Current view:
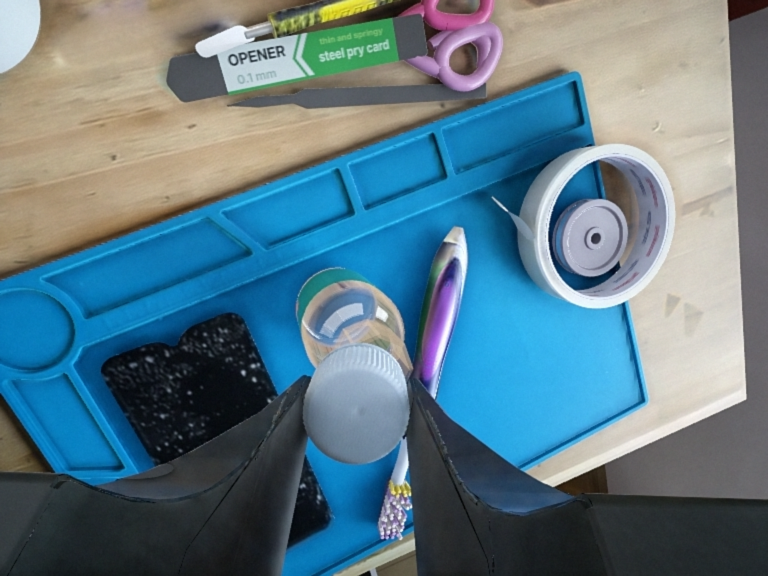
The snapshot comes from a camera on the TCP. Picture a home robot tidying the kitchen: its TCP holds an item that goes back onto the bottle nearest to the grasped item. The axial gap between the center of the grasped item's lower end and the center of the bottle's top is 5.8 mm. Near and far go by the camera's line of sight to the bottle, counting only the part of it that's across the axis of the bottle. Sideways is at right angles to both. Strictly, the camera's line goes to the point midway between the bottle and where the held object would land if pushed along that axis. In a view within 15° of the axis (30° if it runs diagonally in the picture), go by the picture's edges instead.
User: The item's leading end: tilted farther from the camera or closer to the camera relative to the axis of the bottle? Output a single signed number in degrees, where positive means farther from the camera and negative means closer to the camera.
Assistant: 11.1

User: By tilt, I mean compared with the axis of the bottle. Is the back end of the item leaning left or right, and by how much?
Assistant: Left, 9.9°

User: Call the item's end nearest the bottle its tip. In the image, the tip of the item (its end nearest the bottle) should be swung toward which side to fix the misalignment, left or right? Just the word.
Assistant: left

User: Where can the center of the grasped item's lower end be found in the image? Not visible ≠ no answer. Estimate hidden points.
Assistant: [358, 388]

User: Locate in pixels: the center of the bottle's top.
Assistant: [377, 370]

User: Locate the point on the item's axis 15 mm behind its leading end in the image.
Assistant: [357, 404]

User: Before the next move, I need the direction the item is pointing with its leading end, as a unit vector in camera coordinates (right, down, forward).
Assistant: [-0.02, -0.11, 0.99]

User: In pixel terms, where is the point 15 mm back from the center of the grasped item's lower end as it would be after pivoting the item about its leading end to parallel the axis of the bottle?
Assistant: [368, 408]

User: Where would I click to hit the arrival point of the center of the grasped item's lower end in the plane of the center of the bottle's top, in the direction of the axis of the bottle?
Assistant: [355, 381]
